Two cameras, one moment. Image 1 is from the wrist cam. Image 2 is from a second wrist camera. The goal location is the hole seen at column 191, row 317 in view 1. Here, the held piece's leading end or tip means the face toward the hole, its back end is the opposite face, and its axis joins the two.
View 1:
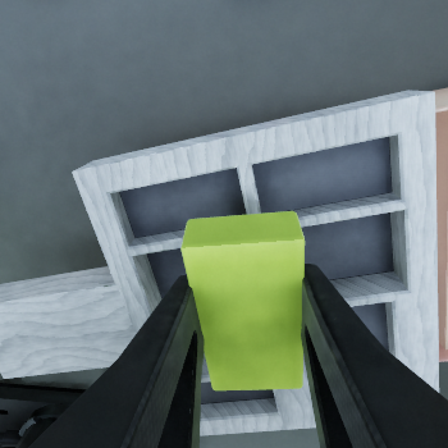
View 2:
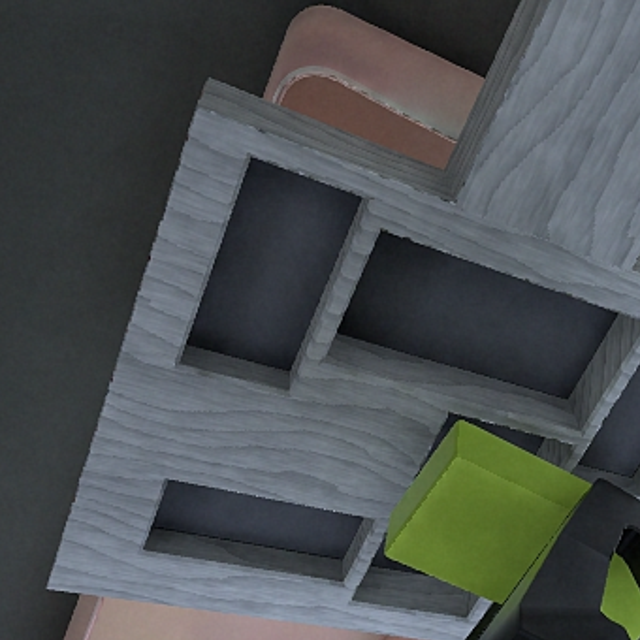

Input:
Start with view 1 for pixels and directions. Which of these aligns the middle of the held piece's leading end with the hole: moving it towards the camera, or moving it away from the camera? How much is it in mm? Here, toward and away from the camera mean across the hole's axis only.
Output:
away, 29.1 mm

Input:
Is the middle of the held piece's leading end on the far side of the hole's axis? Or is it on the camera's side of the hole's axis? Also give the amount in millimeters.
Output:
camera's side, 29.1 mm

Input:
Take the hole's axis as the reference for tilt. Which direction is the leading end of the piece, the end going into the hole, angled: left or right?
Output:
left

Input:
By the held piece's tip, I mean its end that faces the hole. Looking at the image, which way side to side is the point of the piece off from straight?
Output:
Left

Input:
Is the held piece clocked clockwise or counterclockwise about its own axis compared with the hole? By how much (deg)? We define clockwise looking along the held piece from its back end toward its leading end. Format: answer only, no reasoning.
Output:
clockwise, 7°

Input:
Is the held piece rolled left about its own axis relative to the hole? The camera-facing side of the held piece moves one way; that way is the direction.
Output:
no

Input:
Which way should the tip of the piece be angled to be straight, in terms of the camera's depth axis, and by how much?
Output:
Away from the camera, 10°

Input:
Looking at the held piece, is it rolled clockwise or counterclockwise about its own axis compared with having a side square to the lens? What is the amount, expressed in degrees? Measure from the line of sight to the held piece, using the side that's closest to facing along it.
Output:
counterclockwise, 2°

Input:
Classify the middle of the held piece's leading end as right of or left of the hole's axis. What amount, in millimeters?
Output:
right, 18.2 mm

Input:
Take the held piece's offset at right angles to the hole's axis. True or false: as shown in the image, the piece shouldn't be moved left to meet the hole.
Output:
False

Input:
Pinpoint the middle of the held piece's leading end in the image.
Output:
(248, 294)

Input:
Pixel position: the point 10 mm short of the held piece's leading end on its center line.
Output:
(250, 320)

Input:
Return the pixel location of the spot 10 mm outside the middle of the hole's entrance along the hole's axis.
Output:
(187, 336)

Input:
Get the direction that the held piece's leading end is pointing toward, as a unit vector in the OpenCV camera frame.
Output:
[0.05, -0.51, 0.86]

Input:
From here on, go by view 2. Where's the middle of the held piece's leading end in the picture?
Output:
(543, 522)

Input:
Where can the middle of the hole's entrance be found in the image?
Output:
(492, 343)

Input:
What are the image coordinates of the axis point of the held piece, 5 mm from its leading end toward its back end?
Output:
(544, 538)

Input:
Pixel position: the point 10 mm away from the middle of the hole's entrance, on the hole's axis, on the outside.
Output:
(500, 370)

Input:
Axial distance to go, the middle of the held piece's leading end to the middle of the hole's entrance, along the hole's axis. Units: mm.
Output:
19.9 mm

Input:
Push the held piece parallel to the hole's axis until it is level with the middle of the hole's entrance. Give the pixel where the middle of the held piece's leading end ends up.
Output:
(525, 461)

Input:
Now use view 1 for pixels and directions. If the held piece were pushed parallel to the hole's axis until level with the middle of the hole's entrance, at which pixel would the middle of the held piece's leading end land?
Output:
(249, 260)

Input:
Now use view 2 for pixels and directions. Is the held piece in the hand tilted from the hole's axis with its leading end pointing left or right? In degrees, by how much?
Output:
right, 8°

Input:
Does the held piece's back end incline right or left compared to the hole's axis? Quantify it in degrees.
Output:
left, 8°
